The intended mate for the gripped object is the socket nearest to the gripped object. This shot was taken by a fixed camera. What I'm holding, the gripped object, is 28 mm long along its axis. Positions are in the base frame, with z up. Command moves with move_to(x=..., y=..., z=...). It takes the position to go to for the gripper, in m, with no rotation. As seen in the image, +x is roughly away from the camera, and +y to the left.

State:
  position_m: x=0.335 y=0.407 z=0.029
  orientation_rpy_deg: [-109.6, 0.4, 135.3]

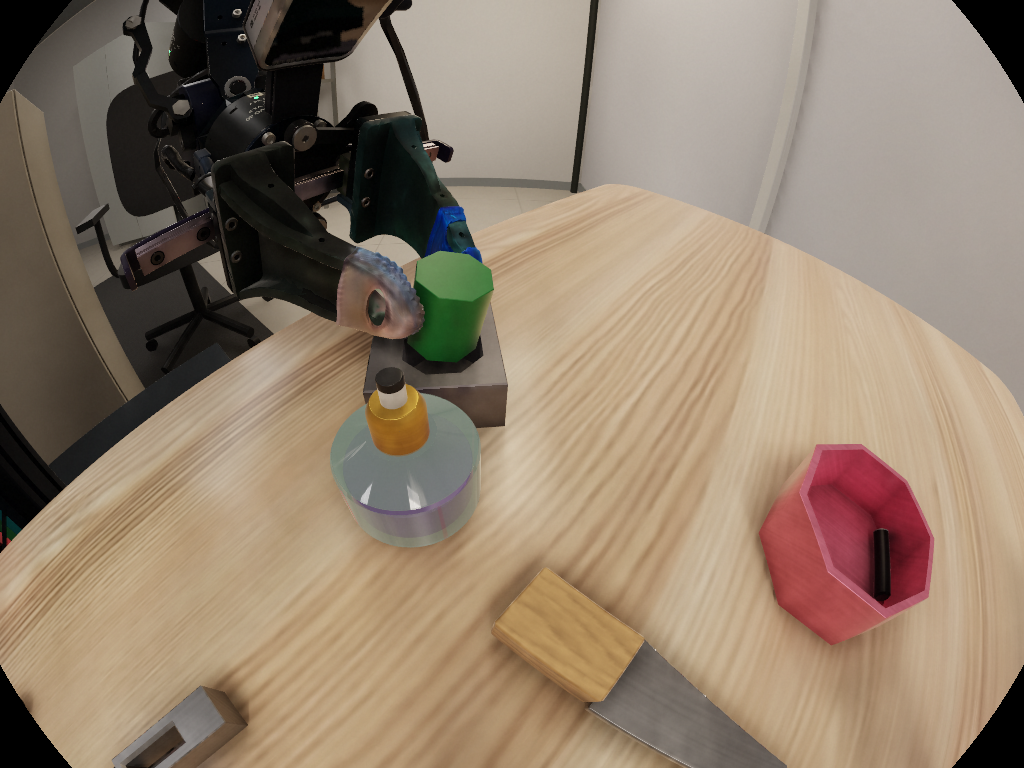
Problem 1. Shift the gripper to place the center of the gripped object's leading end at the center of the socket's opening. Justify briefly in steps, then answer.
Now at x=0.335 y=0.407 z=0.029
Move by x=0.000 y=0.000 z=-0.005
x: 0.335 + 0.000 = 0.335
y: 0.407 + 0.000 = 0.407
z: 0.029 - 0.005 = 0.024
=> move_to(x=0.335, y=0.407, z=0.024)
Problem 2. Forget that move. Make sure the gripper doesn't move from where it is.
move_to(x=0.335, y=0.407, z=0.029)
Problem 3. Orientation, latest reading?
[-109.6, 0.4, 135.3]
